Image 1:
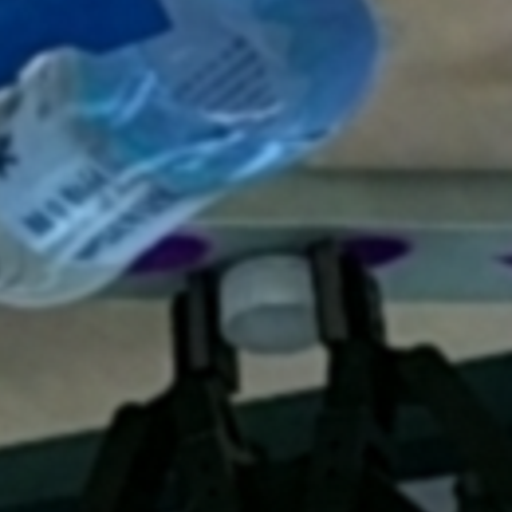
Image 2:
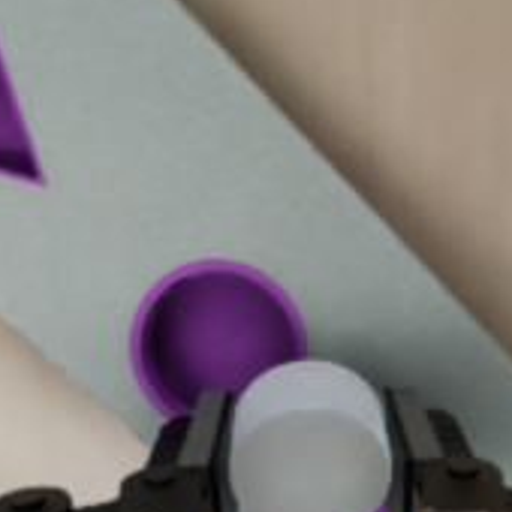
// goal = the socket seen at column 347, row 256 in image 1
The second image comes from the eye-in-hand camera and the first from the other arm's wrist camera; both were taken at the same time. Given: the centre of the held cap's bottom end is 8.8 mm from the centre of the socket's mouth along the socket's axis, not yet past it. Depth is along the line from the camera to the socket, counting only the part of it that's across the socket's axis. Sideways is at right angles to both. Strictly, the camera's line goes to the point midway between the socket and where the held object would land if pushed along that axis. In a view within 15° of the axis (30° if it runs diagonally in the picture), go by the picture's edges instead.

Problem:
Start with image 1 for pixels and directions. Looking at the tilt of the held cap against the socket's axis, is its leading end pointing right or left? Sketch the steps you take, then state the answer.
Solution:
Leading end at (274, 284)
10 mm back along its center line: (275, 310)
If it were straight, that would be at (279, 314)
The difference has a component of 2.8 px left
At about 3.6 px/mm, that's 2.8 / 3.6 = 0.8 mm
Its back end leans asin(0.8 / 10) = 5° that way, so its leading end points right
So: Right
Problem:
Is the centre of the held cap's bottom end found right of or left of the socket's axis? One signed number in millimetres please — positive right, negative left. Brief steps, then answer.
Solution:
Leading end at (274, 284), socket at (347, 256)
Gap along the axis ≈ 8.8 mm
Pushed straight in, it lands at (269, 258)
Its miss has a component of 77.2 px left
Scale that way ≈ 3.6 px/mm
Offset = 77.2 / 3.6 = 21.4 mm
So: -21.4
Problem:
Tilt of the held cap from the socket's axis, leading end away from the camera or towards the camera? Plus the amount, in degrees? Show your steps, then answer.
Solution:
If it were straight, the held cap would be seen about 72° from end-on
It's seen about 54° from end-on
Its back end leans 72 - 54 = 18° towards the camera, so its leading end points away from the camera
So: 18 degrees away
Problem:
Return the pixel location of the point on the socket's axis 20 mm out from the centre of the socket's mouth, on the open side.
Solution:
(358, 315)
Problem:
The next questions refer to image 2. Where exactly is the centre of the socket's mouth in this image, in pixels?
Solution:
(218, 351)
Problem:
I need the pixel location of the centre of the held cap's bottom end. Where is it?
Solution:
(309, 428)
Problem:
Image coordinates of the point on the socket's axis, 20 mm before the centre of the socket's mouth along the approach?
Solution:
(207, 362)
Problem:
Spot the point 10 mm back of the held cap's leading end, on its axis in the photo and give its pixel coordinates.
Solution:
(310, 455)
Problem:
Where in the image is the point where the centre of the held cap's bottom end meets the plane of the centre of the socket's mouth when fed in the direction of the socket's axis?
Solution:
(308, 420)
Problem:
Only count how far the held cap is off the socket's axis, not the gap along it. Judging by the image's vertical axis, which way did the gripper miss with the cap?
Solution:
Down
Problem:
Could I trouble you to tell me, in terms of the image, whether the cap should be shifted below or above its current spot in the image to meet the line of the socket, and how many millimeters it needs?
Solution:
Above, 14.8 mm
